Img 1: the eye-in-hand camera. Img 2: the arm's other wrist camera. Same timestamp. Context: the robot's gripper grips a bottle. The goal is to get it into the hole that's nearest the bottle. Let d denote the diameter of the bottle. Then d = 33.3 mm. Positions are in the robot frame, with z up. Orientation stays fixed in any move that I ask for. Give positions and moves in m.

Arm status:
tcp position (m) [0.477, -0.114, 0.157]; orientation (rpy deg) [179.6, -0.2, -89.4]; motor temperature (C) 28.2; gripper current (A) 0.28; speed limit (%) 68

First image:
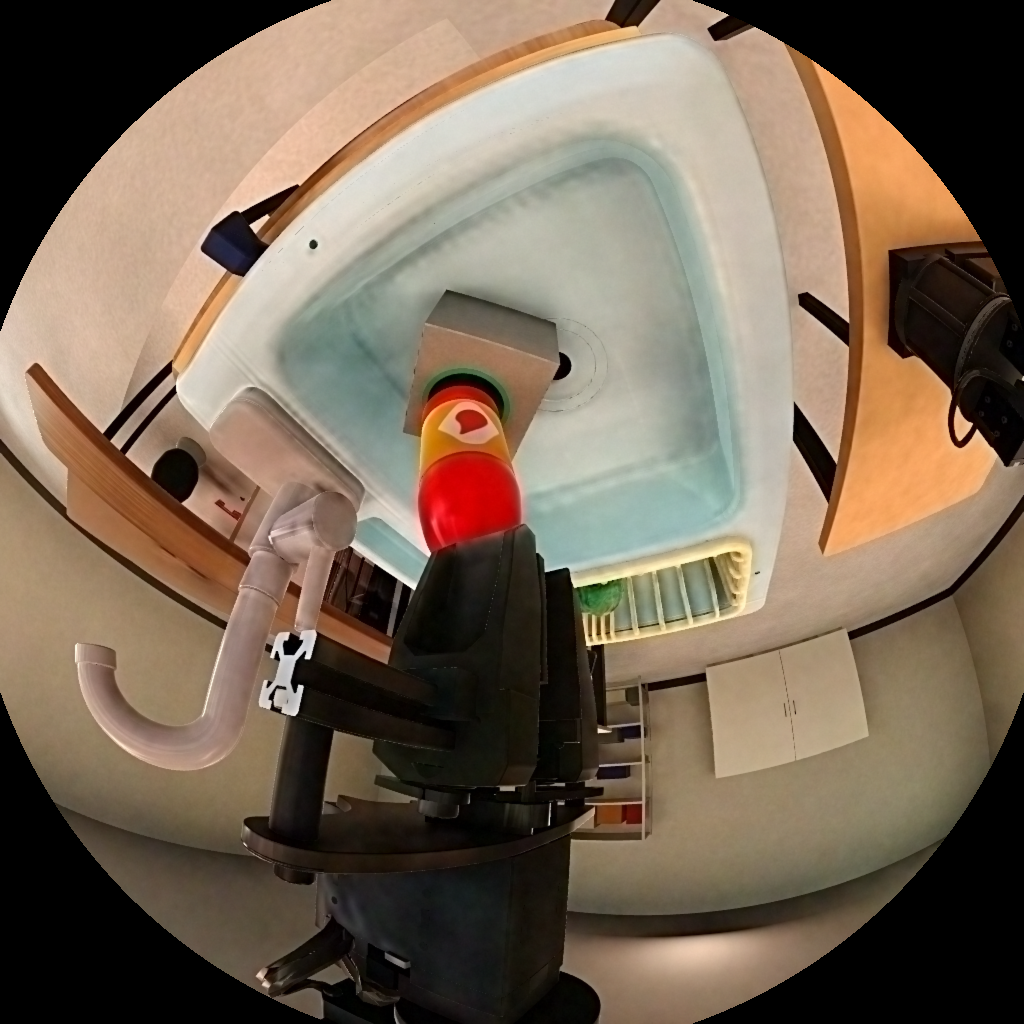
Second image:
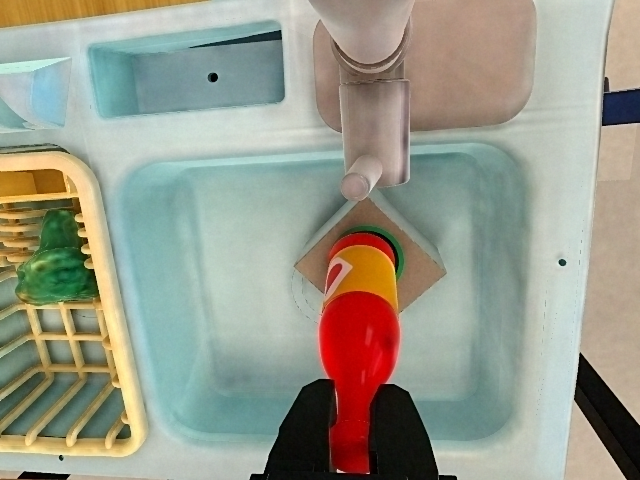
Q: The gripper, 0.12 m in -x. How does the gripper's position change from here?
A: [-0.120, 0.000, 0.000]
